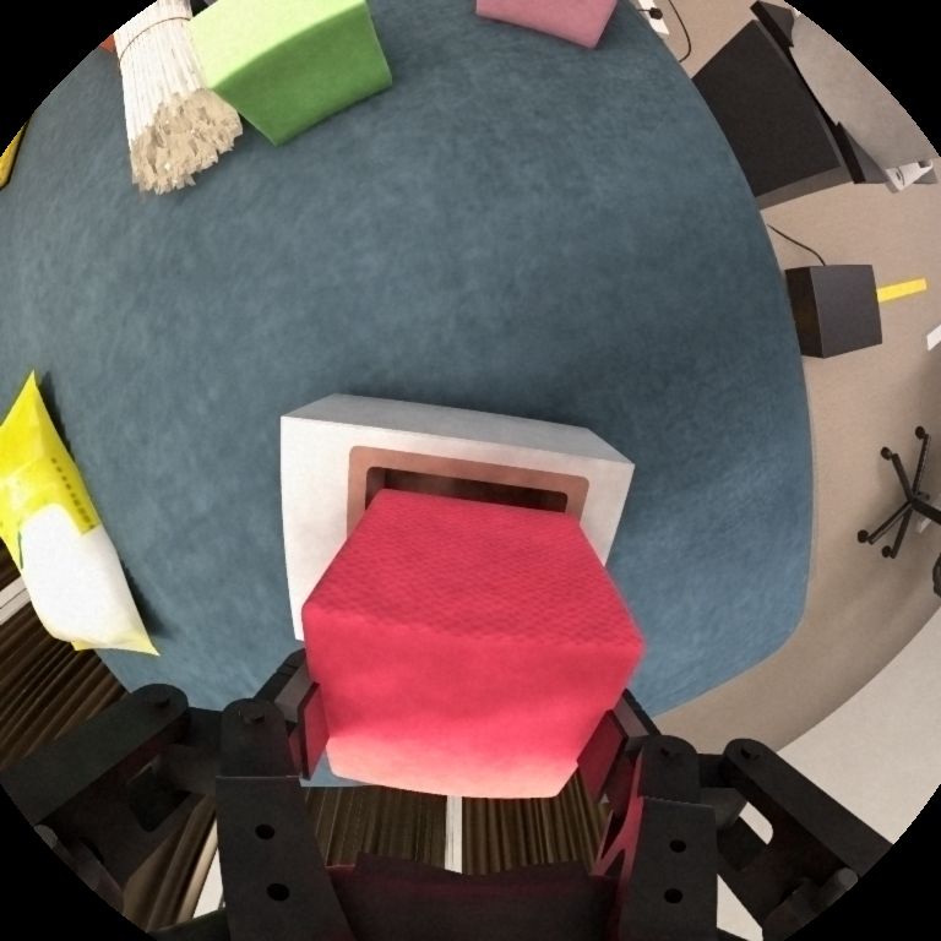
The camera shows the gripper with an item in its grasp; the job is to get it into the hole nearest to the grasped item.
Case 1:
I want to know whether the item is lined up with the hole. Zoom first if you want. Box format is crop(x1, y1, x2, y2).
crop(220, 310, 700, 790)
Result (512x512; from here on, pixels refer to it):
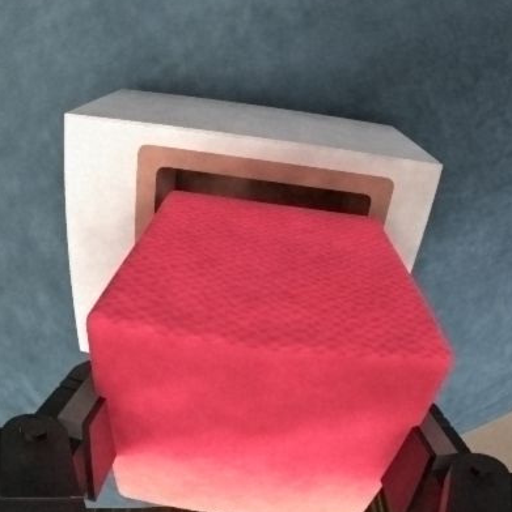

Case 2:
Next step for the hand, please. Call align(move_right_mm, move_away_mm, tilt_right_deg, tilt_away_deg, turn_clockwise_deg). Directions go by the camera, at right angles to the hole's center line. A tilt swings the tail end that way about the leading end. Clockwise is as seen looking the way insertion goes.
align(-3.8, -5.9, 1, 1, 0)

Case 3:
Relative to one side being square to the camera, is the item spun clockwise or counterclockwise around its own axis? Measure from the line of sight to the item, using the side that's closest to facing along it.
clockwise
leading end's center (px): (262, 291)
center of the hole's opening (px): (252, 275)
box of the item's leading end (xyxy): [164, 187, 379, 368]
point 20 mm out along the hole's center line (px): (250, 309)
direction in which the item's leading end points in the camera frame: [0.01, -0.30, 0.95]
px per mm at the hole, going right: 2.8
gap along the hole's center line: 2 mm
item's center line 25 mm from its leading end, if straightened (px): (261, 337)
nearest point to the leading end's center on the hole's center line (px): (251, 277)
